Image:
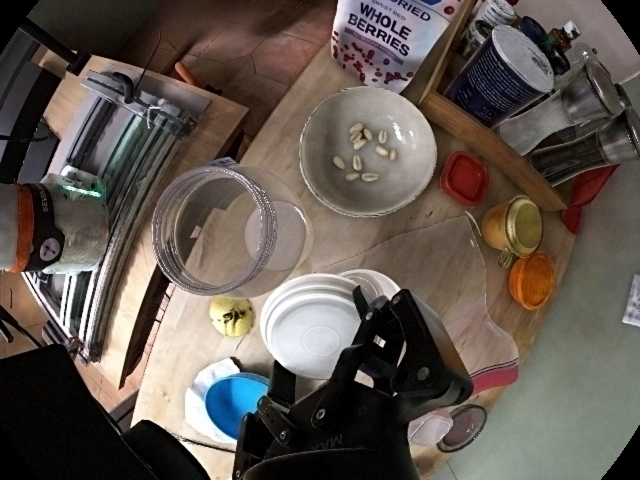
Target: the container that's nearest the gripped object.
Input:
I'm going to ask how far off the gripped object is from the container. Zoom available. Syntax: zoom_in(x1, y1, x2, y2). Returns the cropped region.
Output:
zoom_in(190, 170, 450, 430)
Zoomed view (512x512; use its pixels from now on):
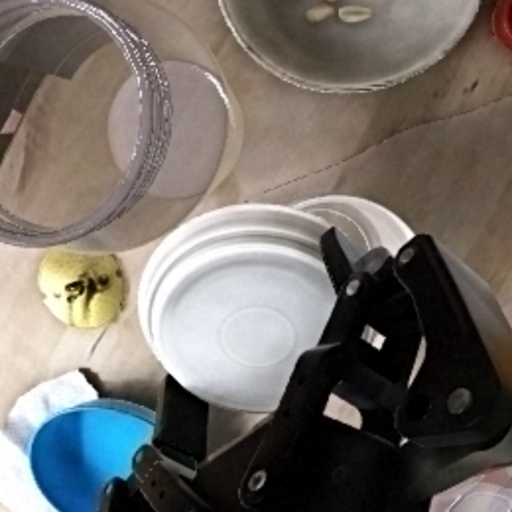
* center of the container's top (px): [336, 293]
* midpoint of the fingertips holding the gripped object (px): [258, 306]
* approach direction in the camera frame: [0.02, 0.01, 1.00]
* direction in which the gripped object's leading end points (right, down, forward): [0.04, -0.21, 0.98]
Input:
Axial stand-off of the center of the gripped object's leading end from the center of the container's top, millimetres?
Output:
Hard to tell from this far: about 17 to 42 mm. A closer look would help.
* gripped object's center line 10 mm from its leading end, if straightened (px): [260, 329]
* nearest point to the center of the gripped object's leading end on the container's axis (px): [348, 320]
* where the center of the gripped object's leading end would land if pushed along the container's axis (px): [260, 292]
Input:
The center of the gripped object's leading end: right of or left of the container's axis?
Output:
left
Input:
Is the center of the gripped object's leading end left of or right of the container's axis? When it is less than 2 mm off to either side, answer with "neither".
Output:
left
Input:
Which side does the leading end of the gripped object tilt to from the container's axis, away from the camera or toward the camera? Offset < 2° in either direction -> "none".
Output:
toward
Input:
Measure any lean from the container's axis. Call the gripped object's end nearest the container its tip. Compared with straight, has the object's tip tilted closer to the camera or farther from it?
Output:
Closer to the camera.
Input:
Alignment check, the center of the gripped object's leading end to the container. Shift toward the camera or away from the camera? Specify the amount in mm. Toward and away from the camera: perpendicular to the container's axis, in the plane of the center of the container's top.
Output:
8.8 mm away
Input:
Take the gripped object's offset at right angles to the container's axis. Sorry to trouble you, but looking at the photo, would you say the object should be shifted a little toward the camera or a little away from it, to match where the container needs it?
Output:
away
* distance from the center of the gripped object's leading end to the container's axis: 35.3 mm
